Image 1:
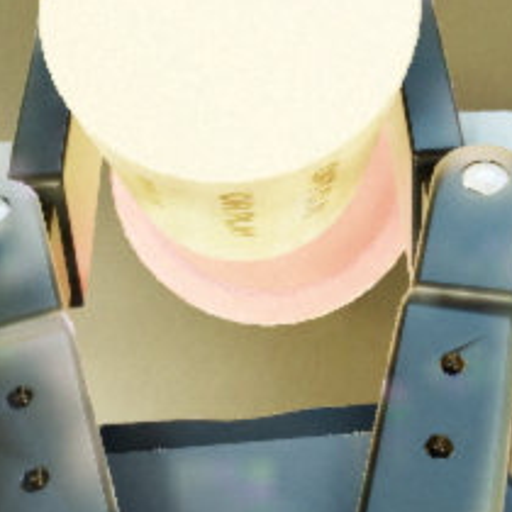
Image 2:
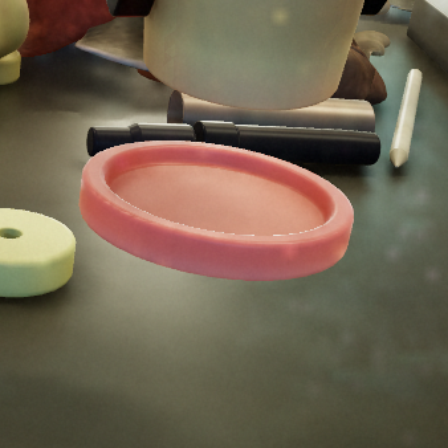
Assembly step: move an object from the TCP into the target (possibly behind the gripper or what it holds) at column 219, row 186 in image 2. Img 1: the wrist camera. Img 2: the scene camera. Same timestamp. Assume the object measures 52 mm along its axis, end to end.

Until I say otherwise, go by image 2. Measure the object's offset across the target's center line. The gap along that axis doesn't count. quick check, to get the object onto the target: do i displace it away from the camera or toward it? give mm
toward the camera, 2.6 mm

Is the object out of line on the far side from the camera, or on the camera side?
On the far side from the camera, 2.6 mm.

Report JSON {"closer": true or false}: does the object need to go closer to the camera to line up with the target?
{"closer": true}

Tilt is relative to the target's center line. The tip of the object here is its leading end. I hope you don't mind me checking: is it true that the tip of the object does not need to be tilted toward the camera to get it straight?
No

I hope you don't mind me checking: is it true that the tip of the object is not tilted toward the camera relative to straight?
Yes
